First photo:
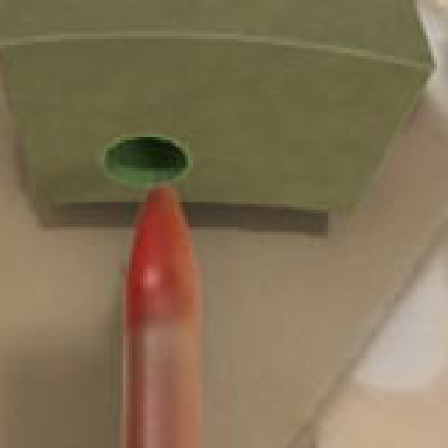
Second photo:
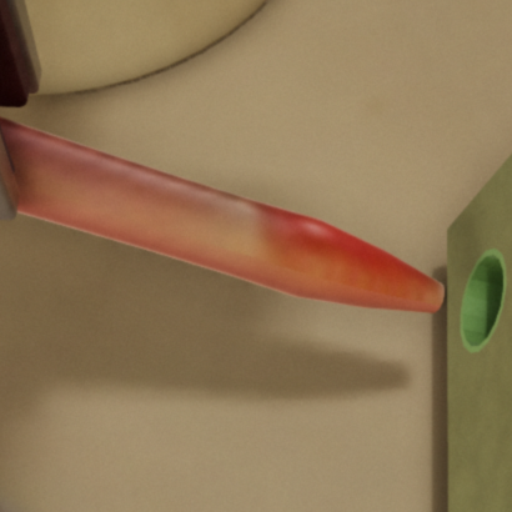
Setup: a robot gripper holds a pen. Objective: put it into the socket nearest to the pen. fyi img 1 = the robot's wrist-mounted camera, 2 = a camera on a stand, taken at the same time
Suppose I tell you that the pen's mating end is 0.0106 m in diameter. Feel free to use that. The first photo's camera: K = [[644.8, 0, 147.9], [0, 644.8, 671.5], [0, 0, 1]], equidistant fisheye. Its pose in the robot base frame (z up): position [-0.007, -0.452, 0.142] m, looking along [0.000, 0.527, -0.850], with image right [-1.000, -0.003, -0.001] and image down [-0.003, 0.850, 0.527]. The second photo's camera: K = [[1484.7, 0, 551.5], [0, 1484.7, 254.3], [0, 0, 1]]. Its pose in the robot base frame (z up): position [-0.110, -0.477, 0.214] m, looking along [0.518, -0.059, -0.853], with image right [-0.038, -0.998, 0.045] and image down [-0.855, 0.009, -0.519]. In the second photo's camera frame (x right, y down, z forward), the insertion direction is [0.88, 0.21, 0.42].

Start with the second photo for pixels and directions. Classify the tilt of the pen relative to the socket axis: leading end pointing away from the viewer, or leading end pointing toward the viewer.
Away

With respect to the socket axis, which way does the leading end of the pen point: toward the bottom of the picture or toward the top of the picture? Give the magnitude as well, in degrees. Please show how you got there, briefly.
Leading end at x=436, y=298
50 mm back along its center line: x=83, y=188
If it were straight, that would be at x=66, y=216
The difference has a component of 30.0 px toward the top of the picture
At about 8.19 px/mm, that's 30.0 / 8.19 = 3.7 mm
Its back end leans asin(3.7 / 50) = 4° that way, so its leading end points toward the bottom of the picture
So: 4° down

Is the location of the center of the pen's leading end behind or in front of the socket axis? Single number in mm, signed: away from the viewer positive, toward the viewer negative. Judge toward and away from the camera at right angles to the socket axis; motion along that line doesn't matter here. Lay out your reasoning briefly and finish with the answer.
The second photo: leading end at x=436, y=298, socket at x=482, y=300
The first photo: leading end at x=161, y=192, socket at x=145, y=161
Let g be the gap along the axis, d the offset away from the second photo's camera, and s the offset downward in the second photo
s ≈ 1.1 mm
In the second photo it looks 6.3 mm out along the axis: 0.92 g + 0.38 d = 6.3
In the first photo it looks 2.4 mm across the axis (right is positive): -0.53 d + 0.85 s = 2.4
Solving: g = 8.0 mm, d = -2.8 mm
So: -2.8
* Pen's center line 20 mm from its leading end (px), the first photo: x=161, y=290
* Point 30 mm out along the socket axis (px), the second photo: x=279, y=255
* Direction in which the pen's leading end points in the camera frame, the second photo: [0.81, 0.28, 0.51]
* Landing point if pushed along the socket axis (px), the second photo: x=488, y=309
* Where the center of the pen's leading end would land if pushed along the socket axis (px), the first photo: x=161, y=155

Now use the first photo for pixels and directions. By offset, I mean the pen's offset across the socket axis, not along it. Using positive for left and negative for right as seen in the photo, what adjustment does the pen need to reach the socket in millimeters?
+2.4 mm

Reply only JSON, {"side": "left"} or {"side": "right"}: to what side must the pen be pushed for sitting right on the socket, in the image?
{"side": "left"}
